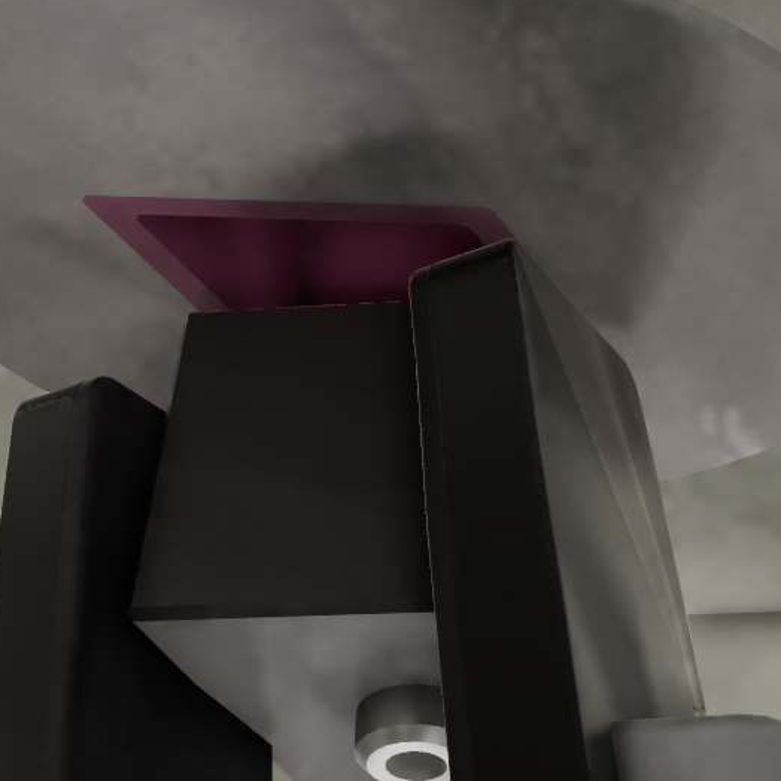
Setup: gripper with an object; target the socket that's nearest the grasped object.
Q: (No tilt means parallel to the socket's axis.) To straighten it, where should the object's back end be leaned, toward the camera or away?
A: It should be leaned away from the camera.

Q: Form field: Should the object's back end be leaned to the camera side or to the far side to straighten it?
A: The back end should be leaned 14° to the far side.

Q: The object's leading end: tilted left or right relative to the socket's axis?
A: left

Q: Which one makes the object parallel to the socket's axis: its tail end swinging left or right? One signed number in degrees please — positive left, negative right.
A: 4

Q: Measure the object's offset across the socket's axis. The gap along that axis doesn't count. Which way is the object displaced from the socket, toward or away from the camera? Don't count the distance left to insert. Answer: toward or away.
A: away

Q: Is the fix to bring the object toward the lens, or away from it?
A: Toward the lens, 1 mm.
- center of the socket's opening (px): [372, 297]
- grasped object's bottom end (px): [416, 389]
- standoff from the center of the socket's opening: 7 mm
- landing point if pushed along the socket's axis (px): [424, 310]
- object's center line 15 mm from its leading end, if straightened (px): [396, 582]
